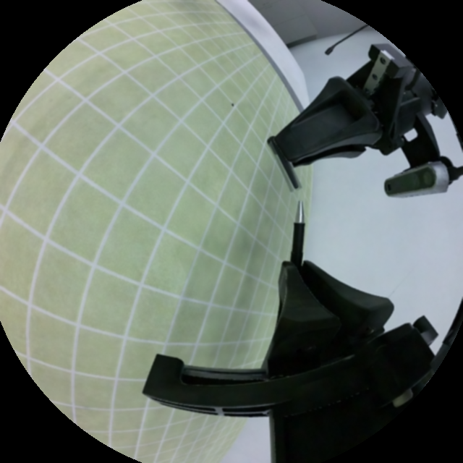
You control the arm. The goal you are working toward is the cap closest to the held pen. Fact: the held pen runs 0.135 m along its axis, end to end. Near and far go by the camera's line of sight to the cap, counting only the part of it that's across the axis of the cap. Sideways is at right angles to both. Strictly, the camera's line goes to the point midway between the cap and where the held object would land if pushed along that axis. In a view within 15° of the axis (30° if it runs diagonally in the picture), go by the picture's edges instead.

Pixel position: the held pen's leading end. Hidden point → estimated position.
(300,200)

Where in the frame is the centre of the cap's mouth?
(296,190)

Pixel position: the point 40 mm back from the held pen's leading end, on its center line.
(296,256)

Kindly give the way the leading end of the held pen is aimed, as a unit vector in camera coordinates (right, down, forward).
[0.02, -0.99, -0.14]

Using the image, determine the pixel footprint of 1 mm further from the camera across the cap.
0.2

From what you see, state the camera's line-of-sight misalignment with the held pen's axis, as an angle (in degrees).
87 degrees

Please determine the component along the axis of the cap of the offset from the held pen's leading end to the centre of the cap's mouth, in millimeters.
8.0 mm

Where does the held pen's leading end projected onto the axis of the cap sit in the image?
(300,200)

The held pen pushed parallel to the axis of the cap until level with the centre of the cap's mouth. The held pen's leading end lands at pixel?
(295,190)

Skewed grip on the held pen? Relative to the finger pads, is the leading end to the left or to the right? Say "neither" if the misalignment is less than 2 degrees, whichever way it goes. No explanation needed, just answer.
neither

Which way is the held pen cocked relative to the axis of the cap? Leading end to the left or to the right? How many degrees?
Right, 24 degrees

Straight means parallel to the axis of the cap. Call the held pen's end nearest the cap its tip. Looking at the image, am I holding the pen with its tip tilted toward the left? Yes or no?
No
